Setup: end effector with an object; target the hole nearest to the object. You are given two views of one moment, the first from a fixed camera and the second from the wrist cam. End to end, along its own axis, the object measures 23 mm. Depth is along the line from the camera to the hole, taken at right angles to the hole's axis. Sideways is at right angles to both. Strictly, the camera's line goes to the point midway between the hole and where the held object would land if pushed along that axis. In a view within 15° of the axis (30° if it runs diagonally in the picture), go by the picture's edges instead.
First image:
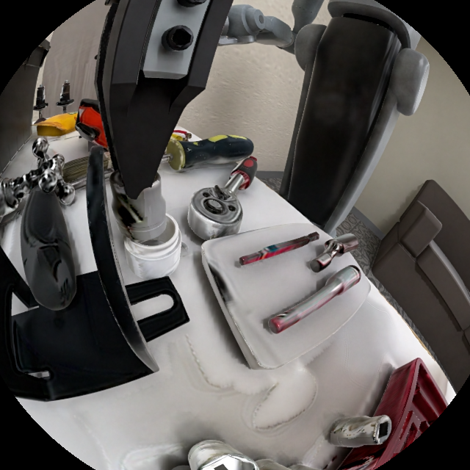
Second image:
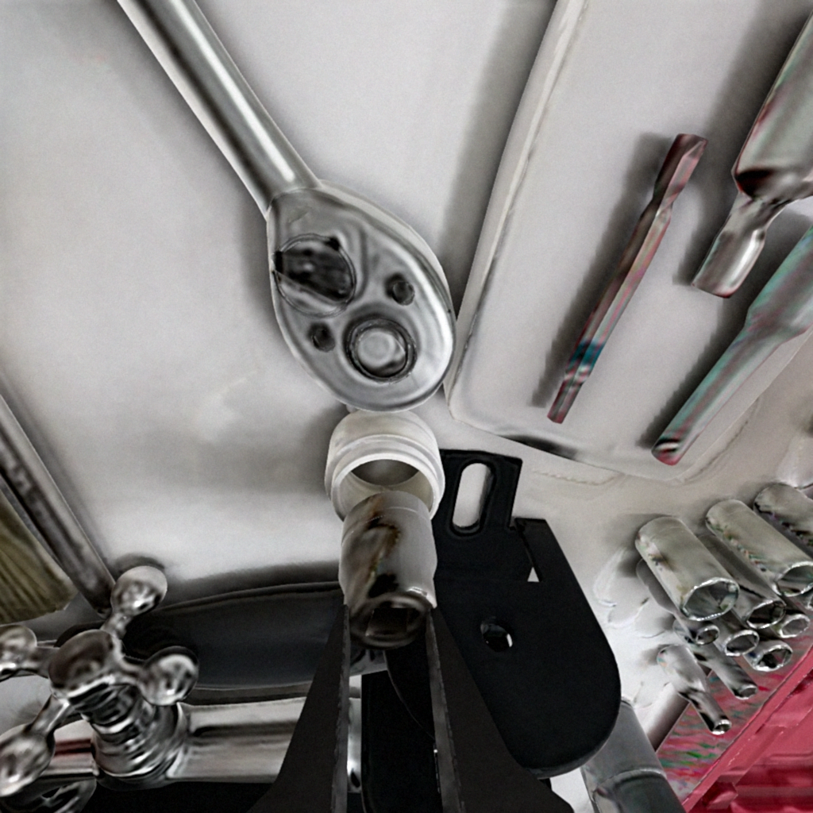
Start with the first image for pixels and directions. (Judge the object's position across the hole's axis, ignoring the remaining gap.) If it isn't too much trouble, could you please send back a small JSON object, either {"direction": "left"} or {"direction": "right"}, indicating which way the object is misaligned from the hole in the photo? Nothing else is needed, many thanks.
{"direction": "left"}
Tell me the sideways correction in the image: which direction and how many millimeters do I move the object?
Right, 4 mm
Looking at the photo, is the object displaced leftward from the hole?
Yes
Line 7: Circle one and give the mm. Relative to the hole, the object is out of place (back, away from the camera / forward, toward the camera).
Forward, toward the camera, 2 mm
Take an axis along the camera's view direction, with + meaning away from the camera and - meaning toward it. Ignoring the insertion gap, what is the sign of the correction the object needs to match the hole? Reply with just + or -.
+
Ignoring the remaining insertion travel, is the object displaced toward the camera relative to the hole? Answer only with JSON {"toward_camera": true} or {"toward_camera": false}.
{"toward_camera": true}
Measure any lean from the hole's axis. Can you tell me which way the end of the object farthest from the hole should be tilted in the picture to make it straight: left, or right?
Right
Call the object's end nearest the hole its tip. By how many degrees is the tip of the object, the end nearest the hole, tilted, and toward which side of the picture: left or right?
4° to the right
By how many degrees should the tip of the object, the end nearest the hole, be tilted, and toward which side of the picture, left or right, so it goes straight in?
4° to the left
